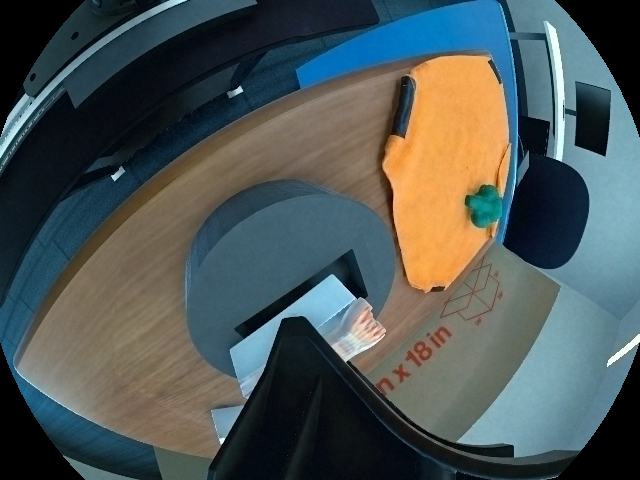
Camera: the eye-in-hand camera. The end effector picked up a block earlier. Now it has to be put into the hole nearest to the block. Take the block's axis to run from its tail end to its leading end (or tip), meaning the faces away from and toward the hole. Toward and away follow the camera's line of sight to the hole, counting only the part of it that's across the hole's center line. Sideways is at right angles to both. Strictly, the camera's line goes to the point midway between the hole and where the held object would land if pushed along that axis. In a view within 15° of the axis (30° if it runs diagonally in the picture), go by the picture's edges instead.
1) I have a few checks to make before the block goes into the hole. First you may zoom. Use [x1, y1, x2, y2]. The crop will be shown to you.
[130, 140, 440, 450]
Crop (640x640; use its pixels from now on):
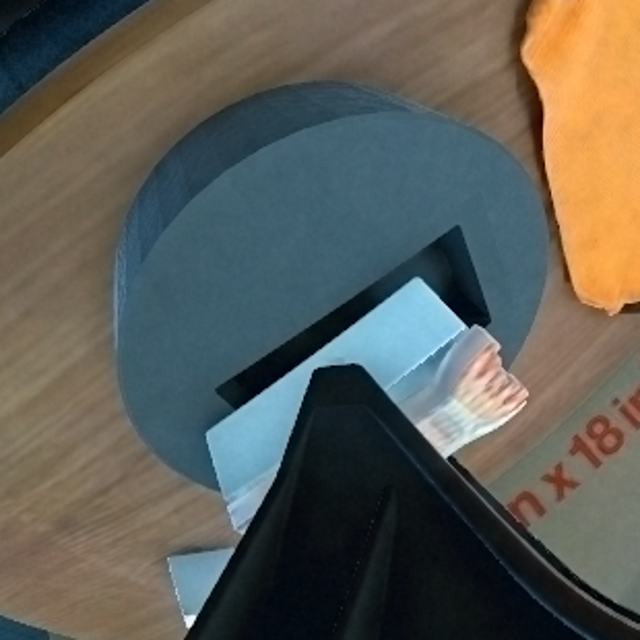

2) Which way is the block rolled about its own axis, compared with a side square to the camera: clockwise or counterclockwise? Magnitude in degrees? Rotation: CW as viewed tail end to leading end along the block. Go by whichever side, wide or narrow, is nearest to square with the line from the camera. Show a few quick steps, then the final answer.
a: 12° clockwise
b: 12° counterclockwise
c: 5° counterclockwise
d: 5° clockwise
Across its leading end, its midline runs from (247, 456) to (441, 313)
Square to the camera, that would run from (232, 446) to (448, 328)
So it's rolled about 12° counterclockwise
Final answer: b

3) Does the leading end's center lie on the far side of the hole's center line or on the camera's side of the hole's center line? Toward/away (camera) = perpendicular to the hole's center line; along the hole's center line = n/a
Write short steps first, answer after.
Leading end at (341, 390), hole at (370, 355)
Gap along the axis ≈ 1.8 mm
Pushed straight in, it lands at (339, 385)
Its miss has a component of 8.3 px away from the camera
Scale that way ≈ 2.41 px/mm
Offset = 8.3 / 2.41 = 3.4 mm
Final answer: Far side

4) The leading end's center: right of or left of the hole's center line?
Left

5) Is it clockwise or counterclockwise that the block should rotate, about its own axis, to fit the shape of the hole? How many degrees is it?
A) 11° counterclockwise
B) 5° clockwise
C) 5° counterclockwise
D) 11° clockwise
B

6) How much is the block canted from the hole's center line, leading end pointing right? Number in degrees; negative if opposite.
1

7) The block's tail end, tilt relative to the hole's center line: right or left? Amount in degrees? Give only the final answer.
Left, 1°

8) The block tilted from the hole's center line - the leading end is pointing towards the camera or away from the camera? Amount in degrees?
Towards, 1°
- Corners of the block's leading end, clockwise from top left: (202, 431), (416, 273), (462, 346), (284, 476)
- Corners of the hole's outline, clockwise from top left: (212, 389), (459, 223), (492, 321), (296, 459)
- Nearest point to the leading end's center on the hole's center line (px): (373, 359)
